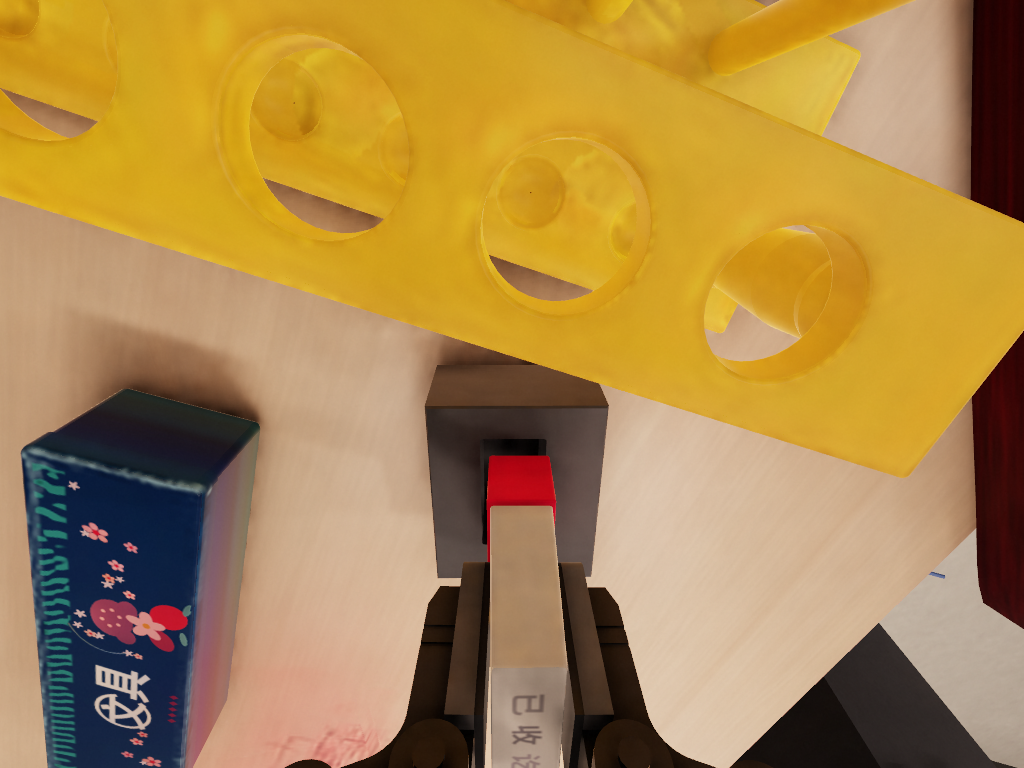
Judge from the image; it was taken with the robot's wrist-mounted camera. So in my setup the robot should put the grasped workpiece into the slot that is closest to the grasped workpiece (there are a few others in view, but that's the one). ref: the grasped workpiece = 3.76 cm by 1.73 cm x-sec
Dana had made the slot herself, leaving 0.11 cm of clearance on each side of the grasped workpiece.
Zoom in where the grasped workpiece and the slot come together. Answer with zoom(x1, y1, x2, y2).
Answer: zoom(300, 348, 720, 768)
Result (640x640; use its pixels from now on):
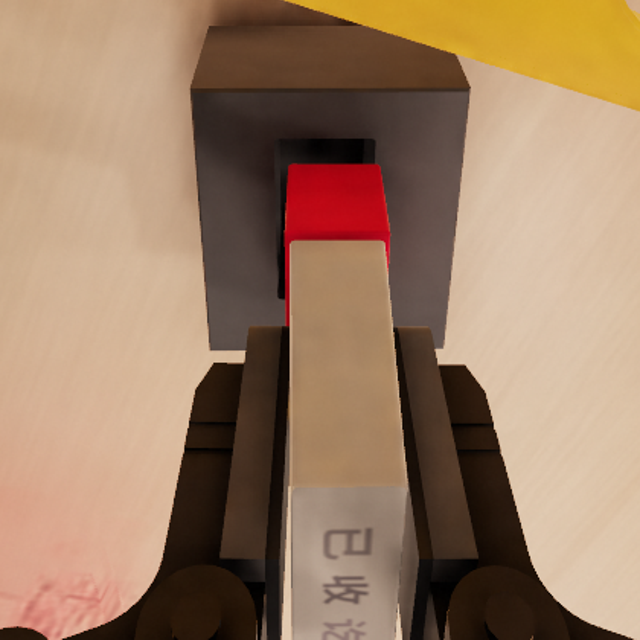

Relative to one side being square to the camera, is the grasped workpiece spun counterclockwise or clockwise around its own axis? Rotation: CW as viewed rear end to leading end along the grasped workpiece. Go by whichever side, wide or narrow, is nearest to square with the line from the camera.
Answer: clockwise
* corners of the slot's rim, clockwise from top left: (274, 138), (375, 138), (368, 298), (277, 299)
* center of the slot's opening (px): (324, 223)
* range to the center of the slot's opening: 15.4 cm

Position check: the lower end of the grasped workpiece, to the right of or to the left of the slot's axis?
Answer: right
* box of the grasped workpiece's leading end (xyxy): [288, 162, 380, 317]
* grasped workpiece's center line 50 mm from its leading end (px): (341, 475)
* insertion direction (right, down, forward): [-0.02, -0.42, 0.91]

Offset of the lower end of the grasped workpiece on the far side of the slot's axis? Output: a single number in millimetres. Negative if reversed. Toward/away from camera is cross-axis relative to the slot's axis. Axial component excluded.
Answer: 2.3
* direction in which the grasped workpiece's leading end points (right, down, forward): [-0.01, -0.40, 0.92]

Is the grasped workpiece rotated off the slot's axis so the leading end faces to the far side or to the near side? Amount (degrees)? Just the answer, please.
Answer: far side, 1°
